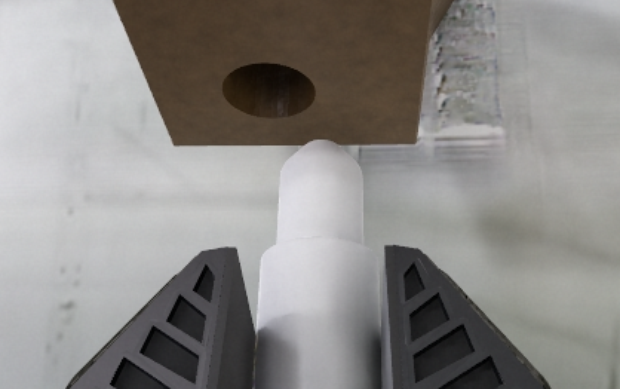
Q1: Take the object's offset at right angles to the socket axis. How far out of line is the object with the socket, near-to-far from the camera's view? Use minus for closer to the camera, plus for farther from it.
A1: +4.4 mm

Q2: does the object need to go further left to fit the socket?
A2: yes
